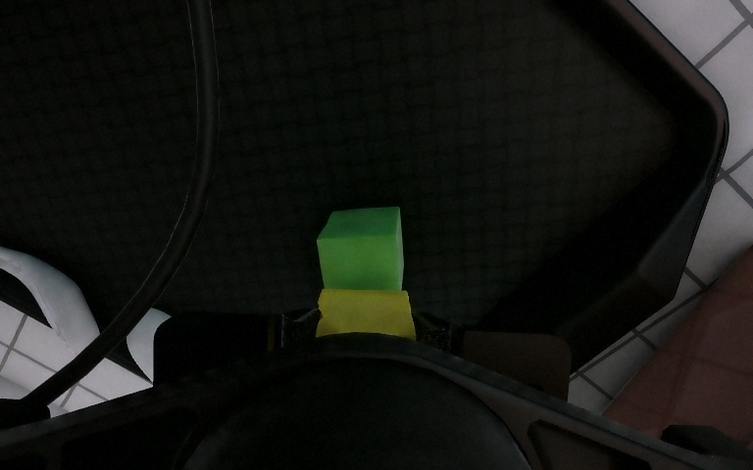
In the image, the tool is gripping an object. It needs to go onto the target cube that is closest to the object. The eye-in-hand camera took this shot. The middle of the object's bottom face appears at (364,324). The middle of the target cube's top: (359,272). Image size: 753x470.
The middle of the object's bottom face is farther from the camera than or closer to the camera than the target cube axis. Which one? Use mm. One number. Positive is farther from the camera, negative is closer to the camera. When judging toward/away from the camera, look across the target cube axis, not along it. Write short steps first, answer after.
Leading end at (364,324), target cube at (359,272)
Gap along the axis ≈ 15.5 mm
Pushed straight on, it lands at (368,303)
Its miss has a component of 28.2 px farther from the camera
Scale that way ≈ 1.88 px/mm
Offset = 28.2 / 1.88 = 15.0 mm
So: 15.0
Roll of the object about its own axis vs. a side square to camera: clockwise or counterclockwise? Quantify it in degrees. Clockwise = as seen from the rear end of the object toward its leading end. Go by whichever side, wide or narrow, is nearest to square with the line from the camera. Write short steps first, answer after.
Across its leading end, its midline runs from (322,323) to (405,325)
Square to the camera, that would run from (322,324) to (405,325)
So it's rolled about 0°
So: 0 degrees
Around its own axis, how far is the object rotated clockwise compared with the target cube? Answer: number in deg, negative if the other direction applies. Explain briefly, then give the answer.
Across its leading end, its midline runs from (322,323) to (405,325)
Matched to the target cube, that would run from (322,328) to (405,321)
So it's rolled about 7° clockwise
So: 7
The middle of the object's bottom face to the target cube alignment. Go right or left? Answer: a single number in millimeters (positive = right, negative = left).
-6.8
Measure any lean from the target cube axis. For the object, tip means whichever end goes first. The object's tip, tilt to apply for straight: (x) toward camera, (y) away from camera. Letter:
x
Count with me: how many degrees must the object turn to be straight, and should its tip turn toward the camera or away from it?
10 degrees, toward the camera.
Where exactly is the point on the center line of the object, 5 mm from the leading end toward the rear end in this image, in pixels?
(363,331)
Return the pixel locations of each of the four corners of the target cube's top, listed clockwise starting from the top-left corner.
(315,240), (395,236), (401,303), (326,305)
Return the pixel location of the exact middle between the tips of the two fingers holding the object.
(363,338)
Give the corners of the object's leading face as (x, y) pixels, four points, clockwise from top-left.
(322,287), (407,289), (403,360), (322,358)
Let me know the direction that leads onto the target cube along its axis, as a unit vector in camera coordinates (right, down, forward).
[0.09, -0.42, 0.91]
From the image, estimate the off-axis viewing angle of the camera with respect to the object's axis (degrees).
29 degrees
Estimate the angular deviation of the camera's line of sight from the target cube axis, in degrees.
31 degrees
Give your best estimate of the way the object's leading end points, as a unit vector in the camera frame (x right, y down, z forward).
[-0.02, -0.28, 0.96]
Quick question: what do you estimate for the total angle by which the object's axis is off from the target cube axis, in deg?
11 degrees
